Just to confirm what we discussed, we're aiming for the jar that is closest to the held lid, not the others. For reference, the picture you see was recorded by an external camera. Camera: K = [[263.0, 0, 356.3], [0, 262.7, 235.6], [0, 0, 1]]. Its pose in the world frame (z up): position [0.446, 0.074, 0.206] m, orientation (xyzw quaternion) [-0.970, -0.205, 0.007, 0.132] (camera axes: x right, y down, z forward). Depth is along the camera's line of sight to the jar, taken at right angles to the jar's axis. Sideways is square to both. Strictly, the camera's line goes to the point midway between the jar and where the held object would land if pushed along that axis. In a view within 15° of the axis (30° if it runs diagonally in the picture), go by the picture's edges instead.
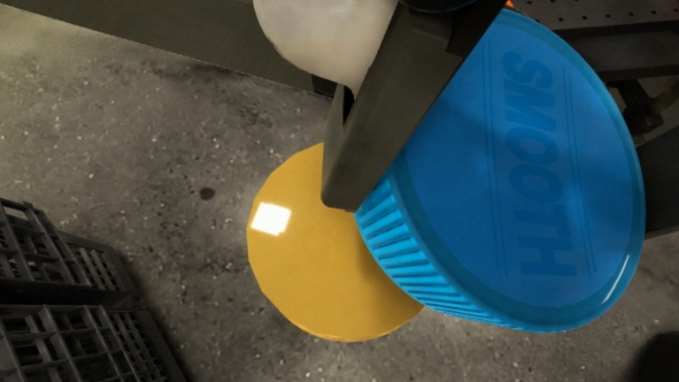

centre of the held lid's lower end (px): [468, 187]
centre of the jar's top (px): [351, 228]
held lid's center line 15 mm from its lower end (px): [514, 165]
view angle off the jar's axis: 17°
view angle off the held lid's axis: 45°
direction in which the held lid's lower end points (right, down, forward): [-0.30, 0.16, 0.94]
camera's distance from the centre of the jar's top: 8.5 cm
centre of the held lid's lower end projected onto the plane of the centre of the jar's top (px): [449, 205]
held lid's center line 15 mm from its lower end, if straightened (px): [497, 158]
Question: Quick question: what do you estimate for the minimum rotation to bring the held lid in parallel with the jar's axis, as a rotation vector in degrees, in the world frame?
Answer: [1, -16, 0]
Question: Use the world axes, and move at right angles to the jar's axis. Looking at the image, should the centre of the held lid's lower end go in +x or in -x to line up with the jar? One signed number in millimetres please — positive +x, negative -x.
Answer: -26.8
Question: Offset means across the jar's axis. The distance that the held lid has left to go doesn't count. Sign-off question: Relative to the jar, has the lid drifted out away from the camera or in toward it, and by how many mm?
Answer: Out away from the camera, 24.6 mm
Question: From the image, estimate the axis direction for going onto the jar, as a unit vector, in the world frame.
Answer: [0.00, 0.00, -1.00]
